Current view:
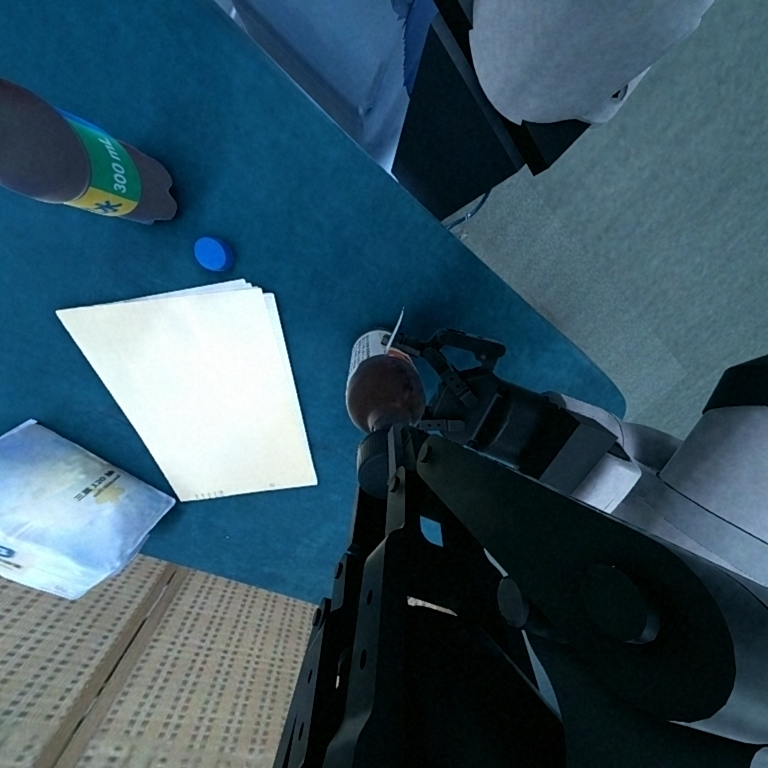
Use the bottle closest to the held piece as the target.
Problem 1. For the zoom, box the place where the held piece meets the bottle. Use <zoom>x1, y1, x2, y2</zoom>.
<zoom>320, 370, 450, 500</zoom>
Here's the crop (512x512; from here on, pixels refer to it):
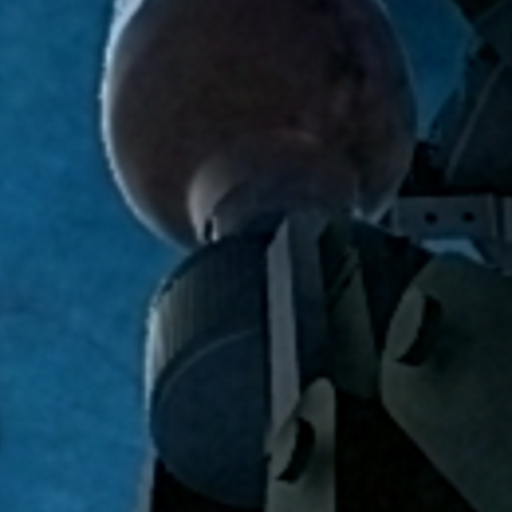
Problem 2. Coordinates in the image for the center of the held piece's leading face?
(259, 321)
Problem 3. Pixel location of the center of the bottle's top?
(286, 262)
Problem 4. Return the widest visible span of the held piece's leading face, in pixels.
220
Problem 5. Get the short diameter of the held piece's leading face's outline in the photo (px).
178
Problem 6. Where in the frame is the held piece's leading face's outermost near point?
(245, 229)
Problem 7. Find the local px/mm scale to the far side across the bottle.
5.1
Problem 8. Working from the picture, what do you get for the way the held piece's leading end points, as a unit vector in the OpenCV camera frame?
[-0.06, -0.39, 0.92]
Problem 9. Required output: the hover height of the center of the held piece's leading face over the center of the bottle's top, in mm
22.7
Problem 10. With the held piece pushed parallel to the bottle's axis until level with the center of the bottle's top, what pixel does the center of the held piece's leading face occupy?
(248, 227)
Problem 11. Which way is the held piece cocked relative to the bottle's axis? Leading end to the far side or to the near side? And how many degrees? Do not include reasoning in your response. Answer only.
1° to the far side
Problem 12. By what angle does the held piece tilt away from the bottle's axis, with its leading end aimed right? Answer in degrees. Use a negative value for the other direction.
1
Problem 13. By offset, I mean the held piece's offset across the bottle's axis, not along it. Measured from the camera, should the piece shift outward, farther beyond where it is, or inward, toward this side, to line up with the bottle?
Outward
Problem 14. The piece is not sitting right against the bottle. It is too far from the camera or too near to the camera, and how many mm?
Too near to the camera, by 7.8 mm.
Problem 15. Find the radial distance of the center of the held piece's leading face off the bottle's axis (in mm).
9.4
